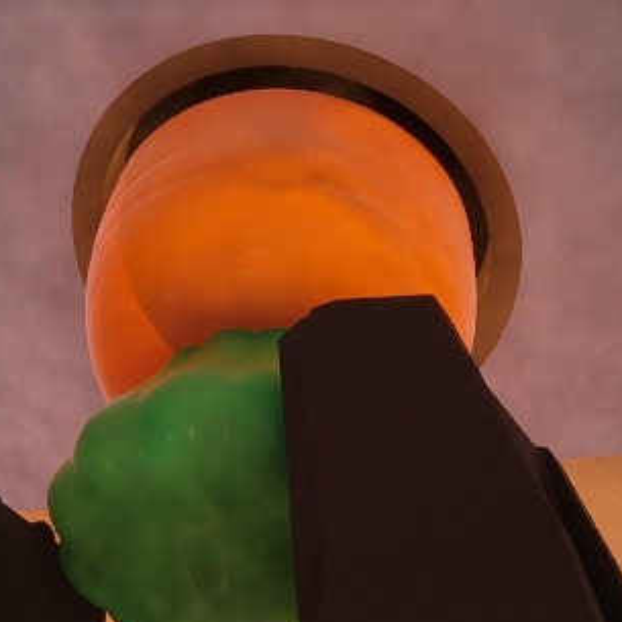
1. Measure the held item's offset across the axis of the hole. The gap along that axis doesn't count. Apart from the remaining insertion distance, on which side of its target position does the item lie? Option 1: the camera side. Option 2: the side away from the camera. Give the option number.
1
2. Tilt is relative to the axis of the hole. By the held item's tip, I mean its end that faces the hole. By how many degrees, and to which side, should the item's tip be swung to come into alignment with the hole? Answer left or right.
5.3 degrees, right
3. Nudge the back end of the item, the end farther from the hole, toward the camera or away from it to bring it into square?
Toward the camera
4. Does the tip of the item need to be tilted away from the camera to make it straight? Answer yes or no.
yes
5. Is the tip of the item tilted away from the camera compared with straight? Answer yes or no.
no
